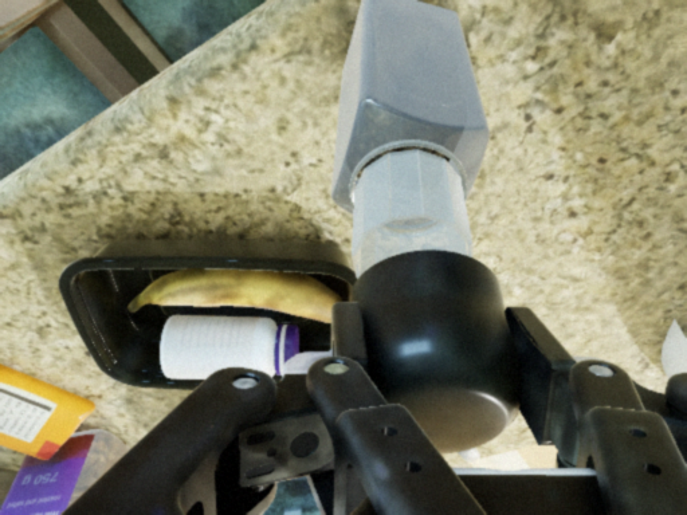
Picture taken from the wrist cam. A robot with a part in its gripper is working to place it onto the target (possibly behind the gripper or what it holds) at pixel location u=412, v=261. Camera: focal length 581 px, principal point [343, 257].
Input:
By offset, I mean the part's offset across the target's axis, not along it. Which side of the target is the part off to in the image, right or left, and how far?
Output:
Right, 2.9 mm

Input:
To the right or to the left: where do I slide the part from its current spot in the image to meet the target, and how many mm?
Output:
To the left, 2.9 mm

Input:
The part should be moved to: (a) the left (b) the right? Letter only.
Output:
a

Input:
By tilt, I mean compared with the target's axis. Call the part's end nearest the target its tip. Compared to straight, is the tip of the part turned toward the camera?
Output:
Yes

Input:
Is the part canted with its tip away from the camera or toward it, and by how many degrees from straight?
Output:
Tip toward the camera, 4°
